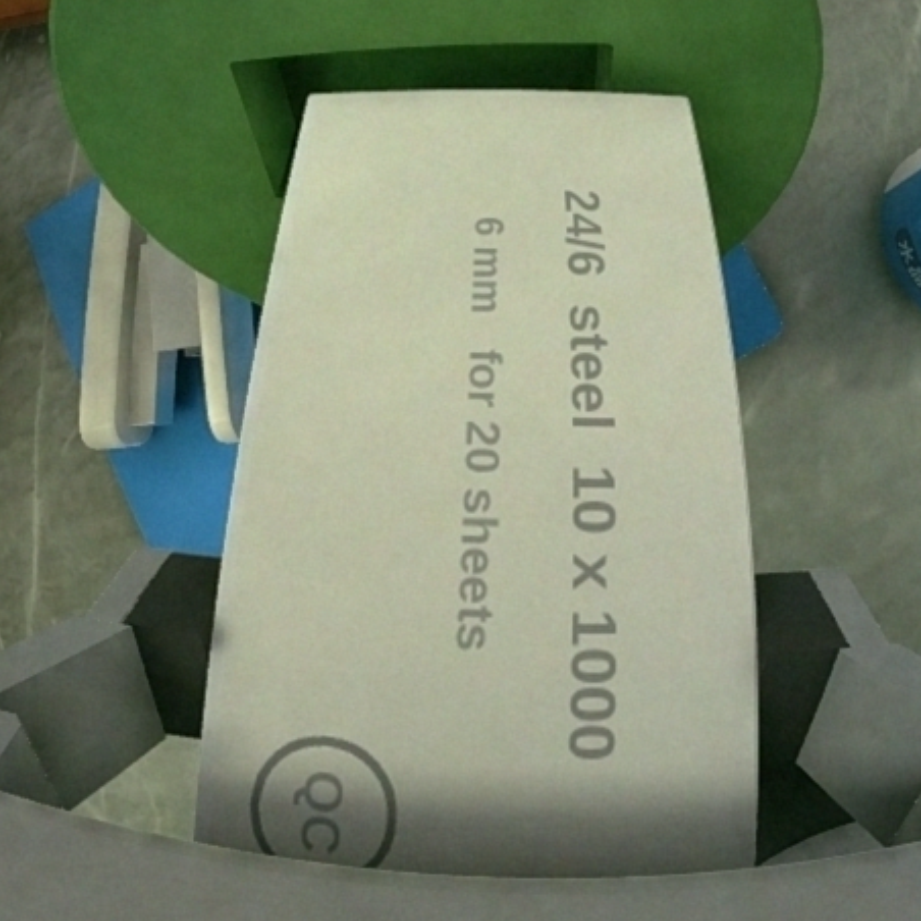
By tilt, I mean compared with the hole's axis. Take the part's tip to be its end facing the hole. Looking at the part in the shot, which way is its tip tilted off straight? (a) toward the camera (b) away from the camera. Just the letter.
a

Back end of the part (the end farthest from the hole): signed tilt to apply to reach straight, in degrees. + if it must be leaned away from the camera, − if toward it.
-6°

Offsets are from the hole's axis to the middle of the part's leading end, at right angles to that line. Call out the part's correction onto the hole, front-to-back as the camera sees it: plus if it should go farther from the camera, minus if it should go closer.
-3.3 mm

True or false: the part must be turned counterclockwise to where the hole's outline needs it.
True

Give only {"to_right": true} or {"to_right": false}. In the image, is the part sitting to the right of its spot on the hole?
{"to_right": true}

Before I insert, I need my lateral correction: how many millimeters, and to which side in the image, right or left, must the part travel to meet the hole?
12.5 mm, left
